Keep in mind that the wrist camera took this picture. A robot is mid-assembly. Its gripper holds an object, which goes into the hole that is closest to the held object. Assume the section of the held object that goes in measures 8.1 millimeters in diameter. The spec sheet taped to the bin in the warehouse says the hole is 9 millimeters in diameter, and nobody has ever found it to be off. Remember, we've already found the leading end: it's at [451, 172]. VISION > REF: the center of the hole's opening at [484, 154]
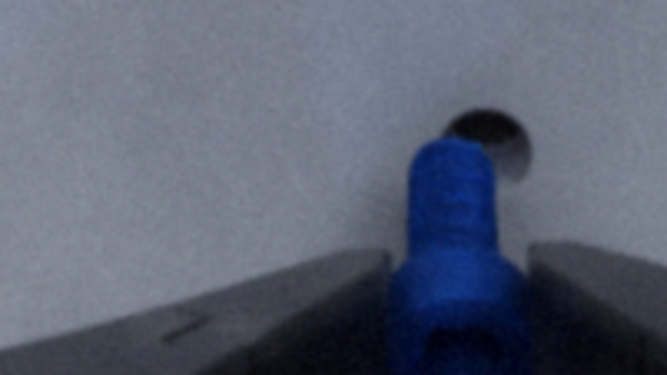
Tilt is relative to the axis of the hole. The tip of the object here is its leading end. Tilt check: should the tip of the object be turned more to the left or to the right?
right

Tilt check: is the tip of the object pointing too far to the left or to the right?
left

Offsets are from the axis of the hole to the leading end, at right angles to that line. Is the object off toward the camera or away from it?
toward

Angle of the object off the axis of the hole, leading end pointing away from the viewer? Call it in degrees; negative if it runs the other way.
-10

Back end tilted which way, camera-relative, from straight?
Away from the camera.
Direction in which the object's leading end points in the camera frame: [-0.08, -0.44, 0.89]
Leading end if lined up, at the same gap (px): [482, 188]
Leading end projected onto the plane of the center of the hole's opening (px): [454, 139]
